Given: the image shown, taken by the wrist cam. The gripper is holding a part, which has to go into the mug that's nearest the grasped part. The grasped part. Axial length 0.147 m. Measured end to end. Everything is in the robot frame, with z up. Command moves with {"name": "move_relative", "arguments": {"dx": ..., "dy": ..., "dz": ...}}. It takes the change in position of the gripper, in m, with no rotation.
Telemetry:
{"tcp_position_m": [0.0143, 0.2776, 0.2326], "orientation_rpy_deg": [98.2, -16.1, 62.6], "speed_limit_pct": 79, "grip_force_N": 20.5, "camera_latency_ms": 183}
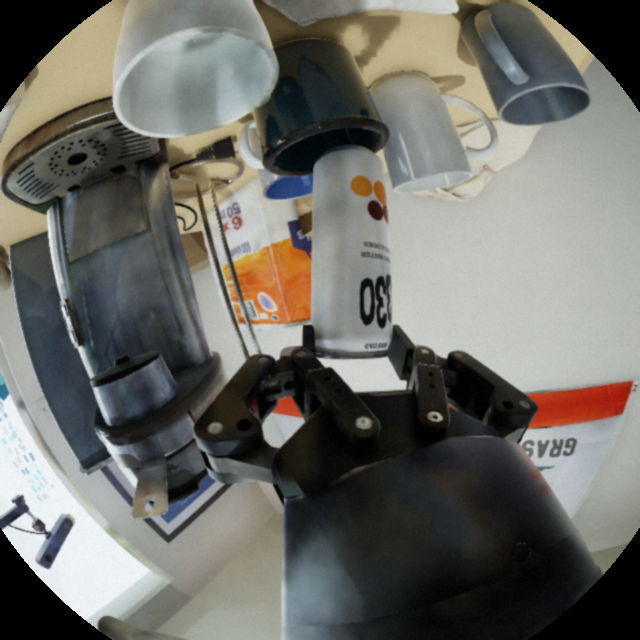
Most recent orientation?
[98.2, -16.1, 62.6]
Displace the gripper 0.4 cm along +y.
{"name": "move_relative", "arguments": {"dx": 0.0000, "dy": 0.0040, "dz": 0.0000}}
